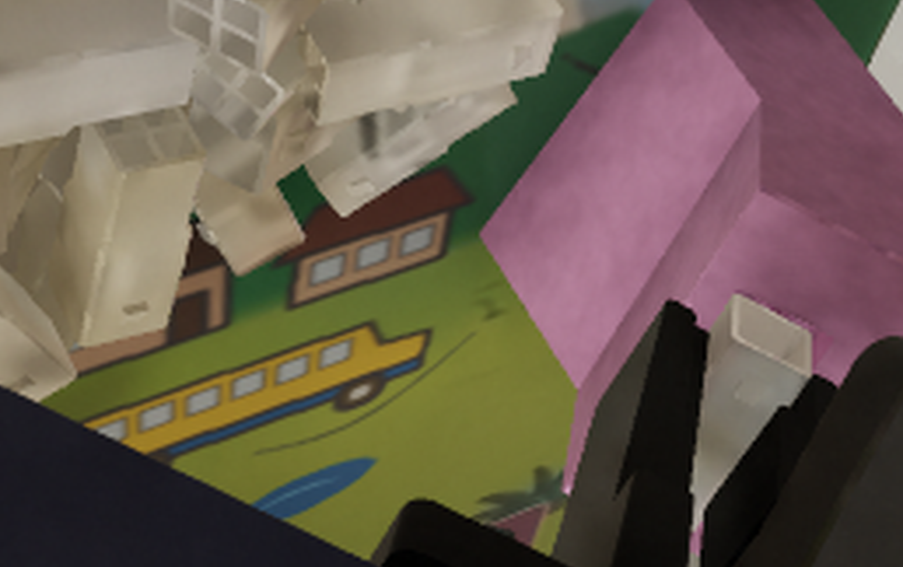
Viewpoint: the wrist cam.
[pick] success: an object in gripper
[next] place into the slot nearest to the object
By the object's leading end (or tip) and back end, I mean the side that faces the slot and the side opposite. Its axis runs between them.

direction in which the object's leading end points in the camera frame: [0.07, -0.47, 0.88]
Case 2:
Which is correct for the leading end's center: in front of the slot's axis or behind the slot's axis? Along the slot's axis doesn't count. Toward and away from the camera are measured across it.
in front
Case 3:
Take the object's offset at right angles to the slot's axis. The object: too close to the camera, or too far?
Too close
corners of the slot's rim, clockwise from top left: [738, 289], [835, 338], [714, 511], [620, 466]
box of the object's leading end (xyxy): [617, 291, 810, 500]
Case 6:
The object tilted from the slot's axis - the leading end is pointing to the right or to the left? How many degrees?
1° right
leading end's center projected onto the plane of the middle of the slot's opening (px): [716, 303]
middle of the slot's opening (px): [725, 404]
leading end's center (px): [711, 399]
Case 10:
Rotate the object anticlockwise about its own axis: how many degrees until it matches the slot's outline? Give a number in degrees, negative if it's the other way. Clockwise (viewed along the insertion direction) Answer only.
1
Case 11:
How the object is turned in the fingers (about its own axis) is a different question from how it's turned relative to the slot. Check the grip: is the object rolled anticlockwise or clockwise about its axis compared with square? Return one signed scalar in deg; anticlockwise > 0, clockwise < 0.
0
